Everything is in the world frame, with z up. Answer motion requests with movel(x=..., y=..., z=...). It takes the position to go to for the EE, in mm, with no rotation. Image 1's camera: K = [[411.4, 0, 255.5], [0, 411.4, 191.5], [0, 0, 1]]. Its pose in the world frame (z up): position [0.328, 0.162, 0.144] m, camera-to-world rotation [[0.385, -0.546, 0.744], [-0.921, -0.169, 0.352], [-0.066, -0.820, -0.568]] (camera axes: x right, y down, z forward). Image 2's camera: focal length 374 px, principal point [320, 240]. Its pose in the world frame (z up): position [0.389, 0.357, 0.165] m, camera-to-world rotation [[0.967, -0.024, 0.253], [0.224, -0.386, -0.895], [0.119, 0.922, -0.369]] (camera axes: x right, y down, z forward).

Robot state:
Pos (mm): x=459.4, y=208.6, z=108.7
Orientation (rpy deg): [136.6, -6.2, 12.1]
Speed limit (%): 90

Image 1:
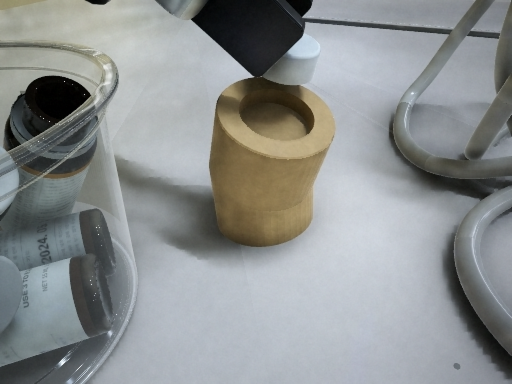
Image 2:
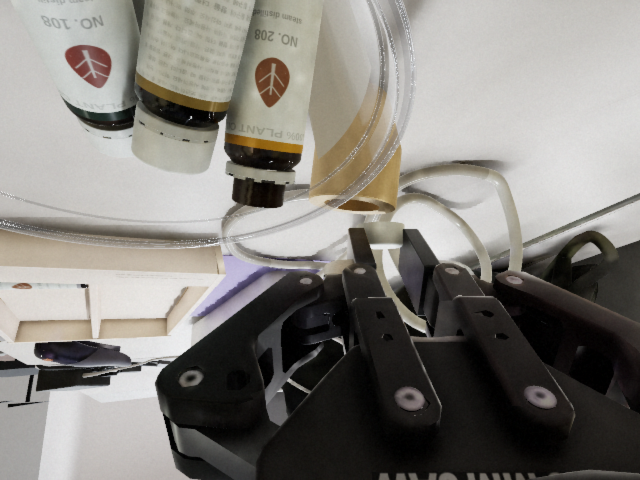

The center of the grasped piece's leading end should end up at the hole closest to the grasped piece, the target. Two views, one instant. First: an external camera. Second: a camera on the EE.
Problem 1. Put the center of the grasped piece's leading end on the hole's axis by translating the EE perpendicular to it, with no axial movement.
movel(x=446.3, y=204.3, z=105.0)
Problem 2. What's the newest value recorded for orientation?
[136.6, -6.2, 12.1]
